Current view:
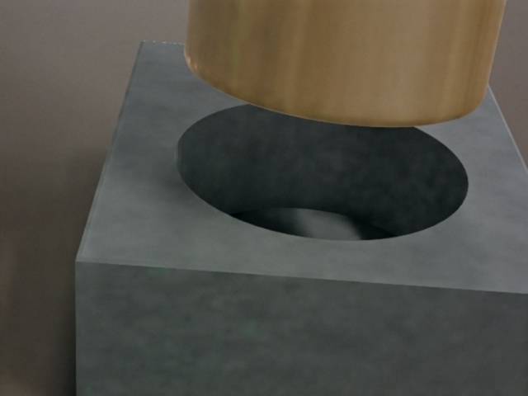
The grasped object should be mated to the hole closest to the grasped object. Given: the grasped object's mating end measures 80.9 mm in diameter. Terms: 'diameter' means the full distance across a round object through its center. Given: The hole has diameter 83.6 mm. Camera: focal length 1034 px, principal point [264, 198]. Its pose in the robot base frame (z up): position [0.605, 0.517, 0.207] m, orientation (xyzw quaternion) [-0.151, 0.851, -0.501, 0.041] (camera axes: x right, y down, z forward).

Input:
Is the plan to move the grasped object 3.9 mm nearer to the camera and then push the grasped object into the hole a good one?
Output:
No. That move goes the wrong way. Swing the grasped object's top 6 degrees nearer to the camera, pivoting on its lower end. Shift the grasped object 3.9 mm further from the camera. Then push it straight in.
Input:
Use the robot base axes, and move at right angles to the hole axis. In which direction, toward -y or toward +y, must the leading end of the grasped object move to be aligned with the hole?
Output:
-y
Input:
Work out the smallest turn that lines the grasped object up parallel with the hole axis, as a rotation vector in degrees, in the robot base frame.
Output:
[-7, 0, 0]
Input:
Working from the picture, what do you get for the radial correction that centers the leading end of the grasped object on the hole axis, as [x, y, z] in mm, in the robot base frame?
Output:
[0.8, -3.8, 0.0]
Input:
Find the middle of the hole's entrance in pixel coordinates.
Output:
[321, 161]
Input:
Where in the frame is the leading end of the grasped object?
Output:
[331, 77]
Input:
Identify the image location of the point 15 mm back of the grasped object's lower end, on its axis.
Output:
[340, 23]
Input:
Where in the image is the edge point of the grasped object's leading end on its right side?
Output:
[479, 99]
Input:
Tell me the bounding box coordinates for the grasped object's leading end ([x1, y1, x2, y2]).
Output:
[185, 36, 479, 131]
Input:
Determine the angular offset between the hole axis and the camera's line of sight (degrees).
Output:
63 degrees
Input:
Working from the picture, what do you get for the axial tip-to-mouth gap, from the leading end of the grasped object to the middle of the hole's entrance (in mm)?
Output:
27.7 mm
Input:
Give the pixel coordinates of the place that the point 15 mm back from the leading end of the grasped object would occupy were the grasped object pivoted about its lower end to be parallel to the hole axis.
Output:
[338, 25]
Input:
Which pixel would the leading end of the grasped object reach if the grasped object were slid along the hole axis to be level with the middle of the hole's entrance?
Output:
[320, 168]
